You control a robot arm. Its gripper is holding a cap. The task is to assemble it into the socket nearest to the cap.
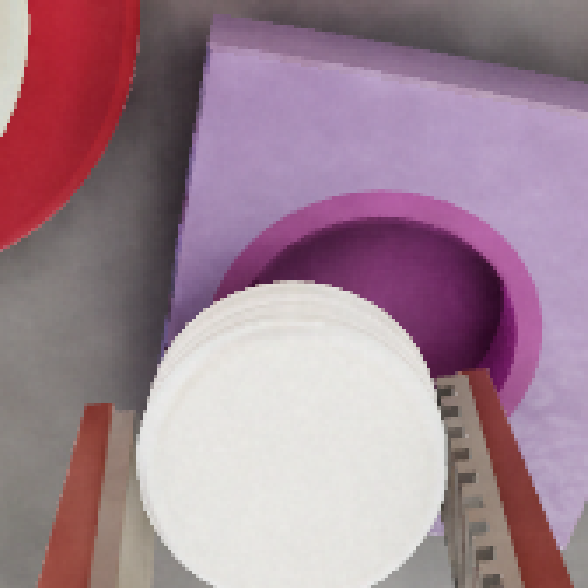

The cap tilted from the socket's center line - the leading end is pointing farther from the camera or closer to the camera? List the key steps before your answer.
If it were straight, the cap would be seen about 35° from end-on
It's seen about 22° from end-on
Its rear end leans 35 - 22 = 13° closer to the camera, so its leading end points farther from the camera
So: Farther

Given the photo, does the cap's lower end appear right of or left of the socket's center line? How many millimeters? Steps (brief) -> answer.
Leading end at [293, 417], socket at [375, 347]
Gap along the axis ≈ 12.1 mm
Pushed straight in, it lands at [292, 370]
Its miss has a component of 85.7 px left
Scale that way ≈ 6.76 px/mm
Offset = 85.7 / 6.76 = 12.7 mm
So: Left, 12.7 mm

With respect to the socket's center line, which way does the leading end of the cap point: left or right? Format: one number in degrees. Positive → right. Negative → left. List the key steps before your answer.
Leading end at [293, 417]
10 mm back along its center line: [292, 446]
If it were straight, that would be at [294, 461]
The difference has a component of 0.1 px left
At about 7.6 px/mm, that's 0.1 / 7.6 = 0.0 mm
Its rear end leans asin(0.0 / 10) = 0° that way
So: 0

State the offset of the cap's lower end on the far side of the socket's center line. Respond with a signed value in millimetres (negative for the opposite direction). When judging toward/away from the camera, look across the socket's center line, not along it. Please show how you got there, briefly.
Leading end at [293, 417], socket at [375, 347]
Gap along the axis ≈ 12.1 mm
Pushed straight in, it lands at [292, 370]
Its miss has a component of 15.7 px farther from the camera
Scale that way ≈ 5.72 px/mm
Offset = 15.7 / 5.72 = 2.7 mm
So: +2.7

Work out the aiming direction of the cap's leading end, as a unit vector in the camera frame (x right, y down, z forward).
[0.07, -0.29, 0.96]

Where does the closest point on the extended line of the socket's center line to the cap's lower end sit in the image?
[382, 393]

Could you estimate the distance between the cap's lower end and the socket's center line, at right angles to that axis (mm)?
13.0 mm

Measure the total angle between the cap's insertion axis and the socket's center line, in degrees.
13 degrees
